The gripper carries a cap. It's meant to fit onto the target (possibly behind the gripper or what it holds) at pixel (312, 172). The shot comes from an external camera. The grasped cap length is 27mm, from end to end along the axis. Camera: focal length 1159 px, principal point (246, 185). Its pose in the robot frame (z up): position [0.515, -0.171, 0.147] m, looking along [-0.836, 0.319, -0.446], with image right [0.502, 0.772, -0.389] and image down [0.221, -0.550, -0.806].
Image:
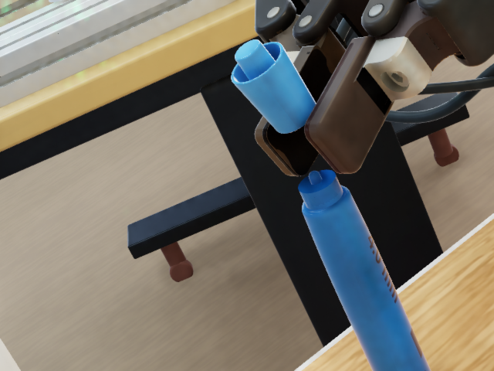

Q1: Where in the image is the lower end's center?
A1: (296, 116)
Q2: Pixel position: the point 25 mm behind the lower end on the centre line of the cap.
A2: (251, 55)
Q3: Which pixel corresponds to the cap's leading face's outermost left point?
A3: (276, 130)
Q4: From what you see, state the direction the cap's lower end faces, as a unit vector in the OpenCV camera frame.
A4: [0.54, 0.68, 0.50]
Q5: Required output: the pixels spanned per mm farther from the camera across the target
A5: 1.5
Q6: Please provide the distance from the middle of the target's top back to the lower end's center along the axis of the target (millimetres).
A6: 19.3 mm
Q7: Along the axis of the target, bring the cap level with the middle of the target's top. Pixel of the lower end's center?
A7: (319, 169)
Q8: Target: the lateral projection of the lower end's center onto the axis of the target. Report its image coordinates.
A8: (289, 119)
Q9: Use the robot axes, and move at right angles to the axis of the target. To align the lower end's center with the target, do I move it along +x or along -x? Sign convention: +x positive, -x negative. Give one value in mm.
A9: -1.2
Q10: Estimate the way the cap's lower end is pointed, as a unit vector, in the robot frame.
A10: [0.00, 0.20, -0.98]
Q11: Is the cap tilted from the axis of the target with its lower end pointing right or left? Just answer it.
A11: right
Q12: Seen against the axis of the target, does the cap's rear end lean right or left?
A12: left
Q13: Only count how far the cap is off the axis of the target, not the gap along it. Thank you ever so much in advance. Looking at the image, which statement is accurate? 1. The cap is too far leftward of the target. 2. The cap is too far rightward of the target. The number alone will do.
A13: 2
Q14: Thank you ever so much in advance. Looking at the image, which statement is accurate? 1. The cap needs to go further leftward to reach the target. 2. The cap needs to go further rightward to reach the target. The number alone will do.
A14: 1
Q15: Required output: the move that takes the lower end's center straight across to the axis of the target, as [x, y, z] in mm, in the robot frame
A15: [-1.2, -2.0, 0.0]
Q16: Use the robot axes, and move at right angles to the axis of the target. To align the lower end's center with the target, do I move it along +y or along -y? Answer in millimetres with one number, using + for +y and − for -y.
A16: -2.0
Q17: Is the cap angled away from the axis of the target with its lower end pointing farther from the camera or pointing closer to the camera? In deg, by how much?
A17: farther, 4.8°
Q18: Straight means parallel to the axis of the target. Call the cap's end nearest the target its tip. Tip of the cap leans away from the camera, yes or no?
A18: Yes
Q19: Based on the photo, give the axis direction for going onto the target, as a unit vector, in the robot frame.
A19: [0.00, 0.00, -1.00]
